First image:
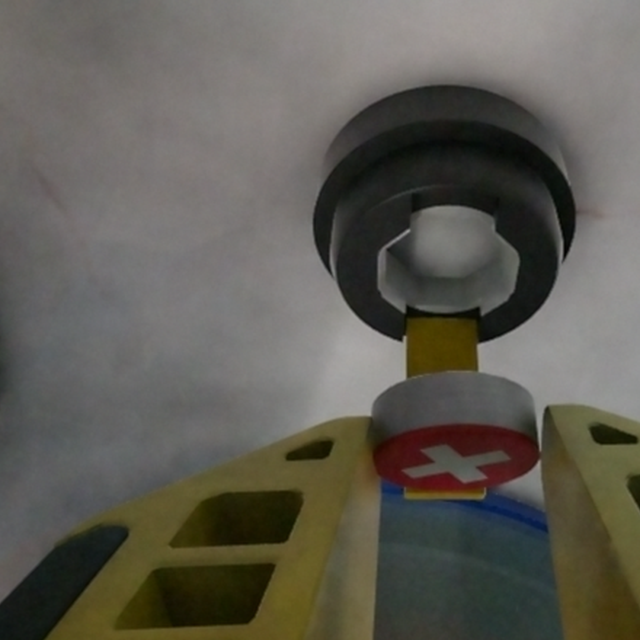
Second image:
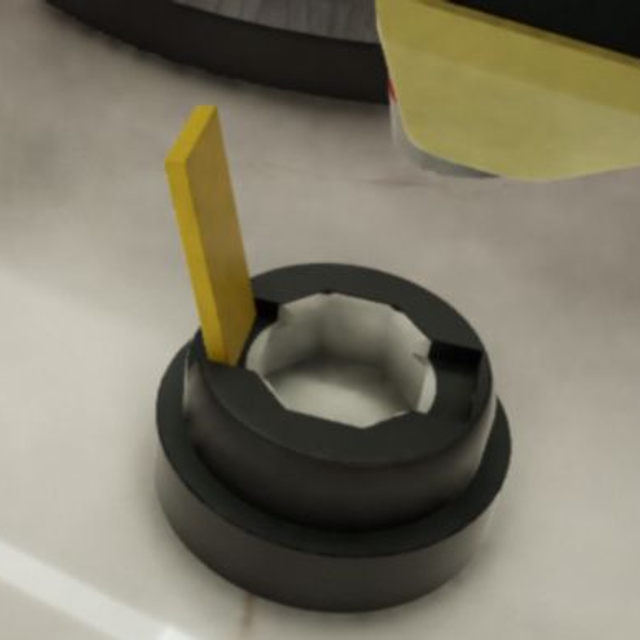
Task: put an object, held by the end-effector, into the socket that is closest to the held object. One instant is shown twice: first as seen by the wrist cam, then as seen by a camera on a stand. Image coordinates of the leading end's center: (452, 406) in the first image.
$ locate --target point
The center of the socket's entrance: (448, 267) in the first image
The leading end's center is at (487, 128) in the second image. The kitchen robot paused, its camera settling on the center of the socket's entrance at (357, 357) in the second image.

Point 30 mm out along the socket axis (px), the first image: (457, 399)
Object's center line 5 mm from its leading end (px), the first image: (454, 442)
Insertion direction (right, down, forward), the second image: [-0.05, 0.73, 0.69]
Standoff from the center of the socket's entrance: 38.6 mm
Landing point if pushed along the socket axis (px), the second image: (427, 365)
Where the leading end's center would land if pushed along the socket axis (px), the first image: (442, 226)

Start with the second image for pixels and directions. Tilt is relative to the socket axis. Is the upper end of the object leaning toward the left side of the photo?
Yes

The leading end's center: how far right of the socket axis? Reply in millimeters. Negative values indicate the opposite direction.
+9.7

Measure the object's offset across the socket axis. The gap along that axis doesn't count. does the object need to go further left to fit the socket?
yes
